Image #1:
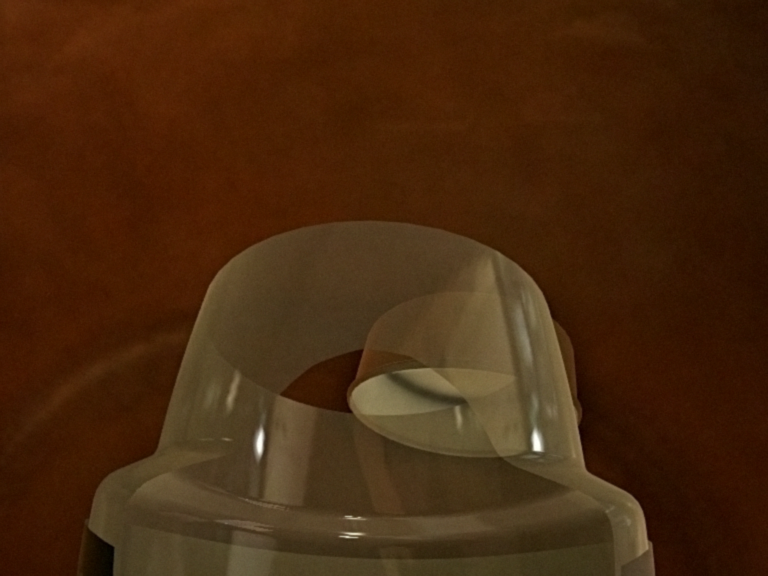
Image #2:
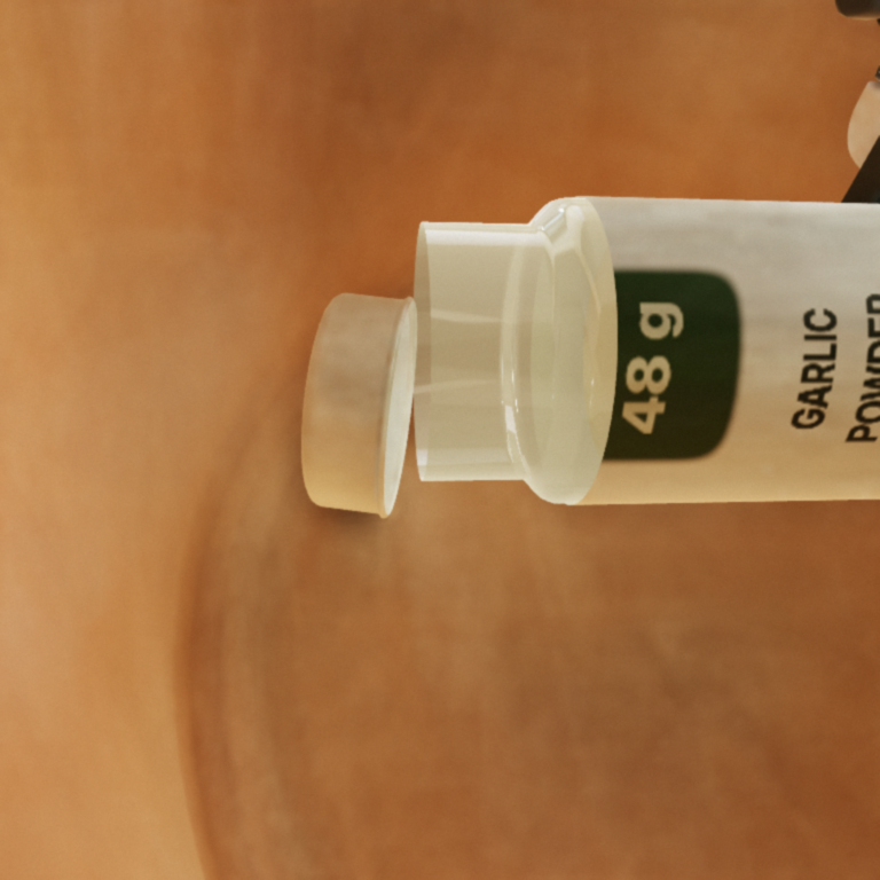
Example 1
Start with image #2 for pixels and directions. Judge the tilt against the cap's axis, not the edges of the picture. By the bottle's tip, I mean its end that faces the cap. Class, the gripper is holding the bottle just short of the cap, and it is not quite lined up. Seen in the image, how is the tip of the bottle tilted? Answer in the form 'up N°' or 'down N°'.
down 7°
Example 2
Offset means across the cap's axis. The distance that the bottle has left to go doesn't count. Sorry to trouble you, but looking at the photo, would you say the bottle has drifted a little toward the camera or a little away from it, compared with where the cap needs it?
toward
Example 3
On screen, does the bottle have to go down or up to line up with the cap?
Down
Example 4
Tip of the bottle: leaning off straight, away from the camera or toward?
Toward
